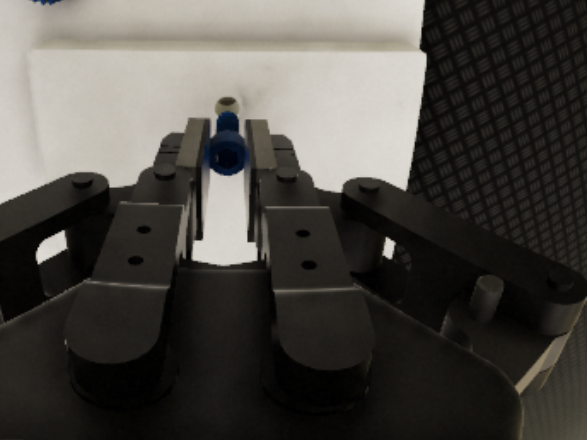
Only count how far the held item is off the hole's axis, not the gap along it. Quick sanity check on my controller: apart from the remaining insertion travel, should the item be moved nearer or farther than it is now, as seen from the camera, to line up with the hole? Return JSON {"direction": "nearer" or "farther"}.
{"direction": "nearer"}

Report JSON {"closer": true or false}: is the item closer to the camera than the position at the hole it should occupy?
{"closer": false}

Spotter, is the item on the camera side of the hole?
No
